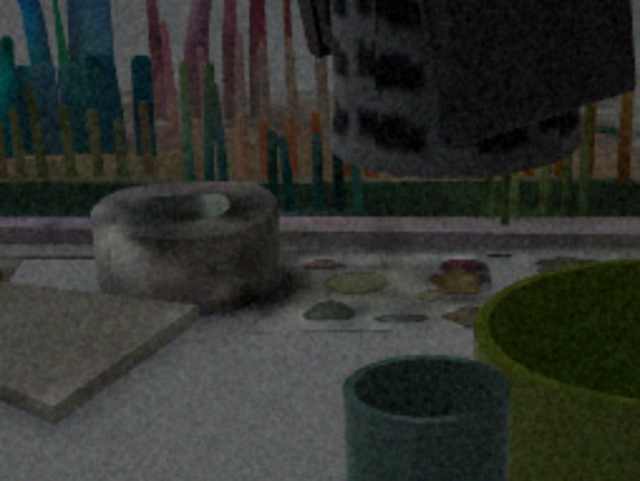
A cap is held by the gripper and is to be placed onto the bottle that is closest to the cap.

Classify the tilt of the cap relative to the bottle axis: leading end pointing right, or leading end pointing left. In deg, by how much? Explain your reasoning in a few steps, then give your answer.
Leading end at [456, 140]
10 mm back along its center line: [454, 48]
If it were straight, that would be at [456, 47]
The difference has a component of 1.5 px left
At about 9.47 px/mm, that's 1.5 / 9.47 = 0.2 mm
Its upper end leans asin(0.2 / 10) = 1° that way, so its leading end points right
Final answer: Right, 1°

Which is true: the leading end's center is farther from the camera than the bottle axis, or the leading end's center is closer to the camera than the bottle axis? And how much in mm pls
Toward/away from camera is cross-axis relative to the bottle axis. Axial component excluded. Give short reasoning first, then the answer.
Leading end at [456, 140], bottle at [426, 386]
Gap along the axis ≈ 30.4 mm
Pushed straight on, it lands at [455, 396]
Its miss has a component of 9.3 px closer to the camera
Scale that way ≈ 3.45 px/mm
Offset = 9.3 / 3.45 = 2.7 mm
Final answer: Closer, 2.7 mm
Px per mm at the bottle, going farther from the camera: 3.4
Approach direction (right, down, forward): [0.03, 0.89, 0.45]
